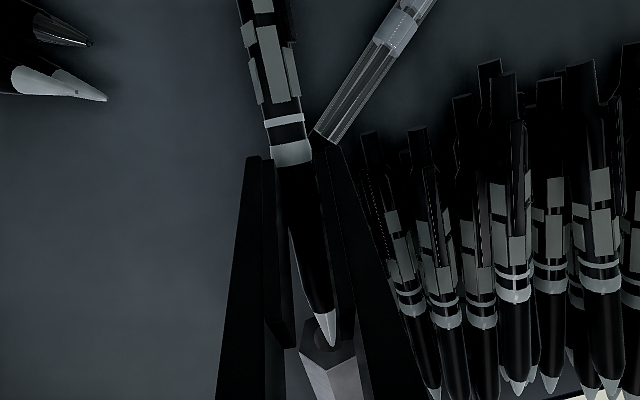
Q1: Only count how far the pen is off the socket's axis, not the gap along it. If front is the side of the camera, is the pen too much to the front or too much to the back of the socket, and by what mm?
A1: Too much to the front, 4.6 mm.

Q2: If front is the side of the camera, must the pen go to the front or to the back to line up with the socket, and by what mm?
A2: To the back, 4.6 mm.

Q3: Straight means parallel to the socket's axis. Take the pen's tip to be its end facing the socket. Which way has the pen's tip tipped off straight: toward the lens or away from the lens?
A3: Toward the lens, by 20.1°.

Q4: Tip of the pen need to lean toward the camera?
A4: No

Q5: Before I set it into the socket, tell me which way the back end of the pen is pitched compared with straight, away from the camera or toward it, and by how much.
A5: Away from the camera by 20.1°
